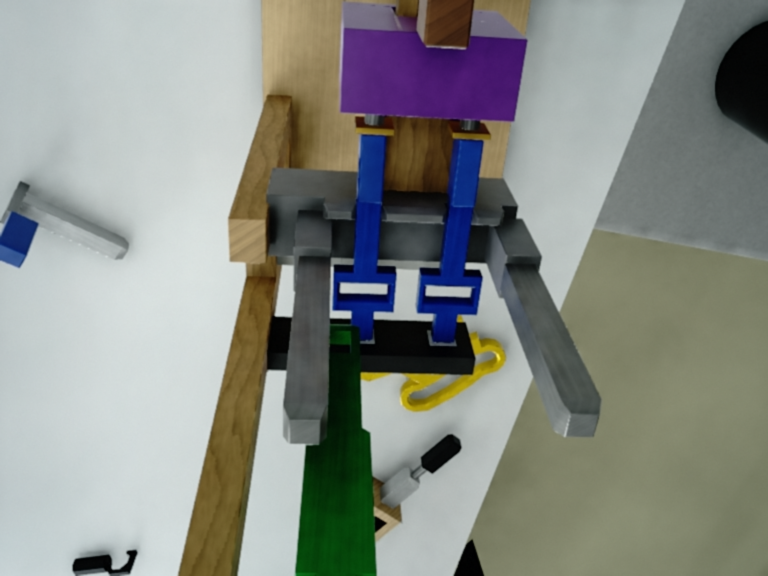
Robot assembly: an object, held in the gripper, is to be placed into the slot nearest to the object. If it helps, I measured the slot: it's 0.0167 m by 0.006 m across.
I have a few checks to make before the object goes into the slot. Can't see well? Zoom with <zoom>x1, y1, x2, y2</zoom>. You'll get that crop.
<zoom>260, 250, 430, 420</zoom>
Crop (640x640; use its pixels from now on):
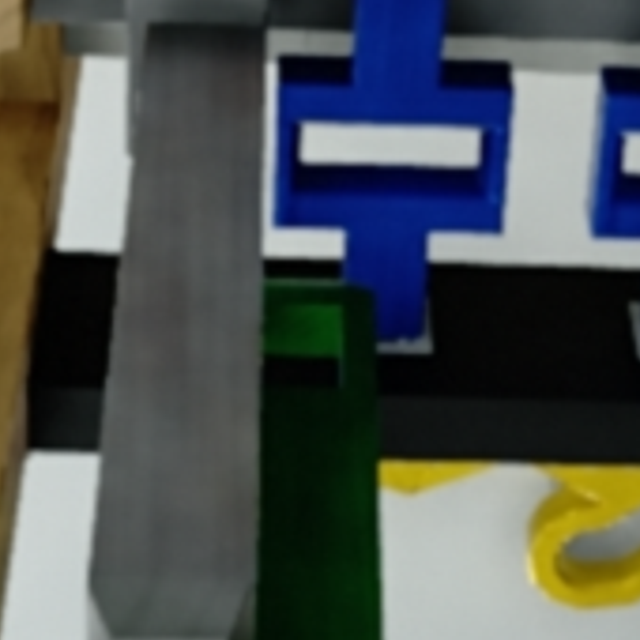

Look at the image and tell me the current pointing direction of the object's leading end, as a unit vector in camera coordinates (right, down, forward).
[-0.04, -0.44, 0.90]

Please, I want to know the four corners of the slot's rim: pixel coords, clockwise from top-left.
[297, 126], [490, 131], [484, 196], [294, 191]

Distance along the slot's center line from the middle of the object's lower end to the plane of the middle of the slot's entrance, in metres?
0.0225 m

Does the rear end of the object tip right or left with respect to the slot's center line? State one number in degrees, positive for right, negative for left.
0

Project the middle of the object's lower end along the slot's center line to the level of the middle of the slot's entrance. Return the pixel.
[302, 154]

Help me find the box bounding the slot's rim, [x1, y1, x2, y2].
[294, 126, 490, 196]

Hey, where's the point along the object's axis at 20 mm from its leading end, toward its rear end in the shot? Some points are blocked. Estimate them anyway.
[300, 413]

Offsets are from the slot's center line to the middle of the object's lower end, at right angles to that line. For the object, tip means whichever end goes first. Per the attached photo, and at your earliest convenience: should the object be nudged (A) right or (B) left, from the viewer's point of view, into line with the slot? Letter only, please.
A

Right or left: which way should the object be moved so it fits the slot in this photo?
right

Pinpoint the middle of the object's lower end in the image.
[303, 288]

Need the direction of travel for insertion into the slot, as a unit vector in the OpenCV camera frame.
[-0.05, -0.50, 0.86]

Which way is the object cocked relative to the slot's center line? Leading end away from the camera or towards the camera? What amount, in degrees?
4 degrees away

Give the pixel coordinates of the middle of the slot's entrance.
[392, 161]

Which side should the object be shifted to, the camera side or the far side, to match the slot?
The far side, 1.0 mm.

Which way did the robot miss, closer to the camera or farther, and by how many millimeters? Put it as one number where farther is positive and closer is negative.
-1.0 mm

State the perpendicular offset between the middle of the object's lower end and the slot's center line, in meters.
0.0083
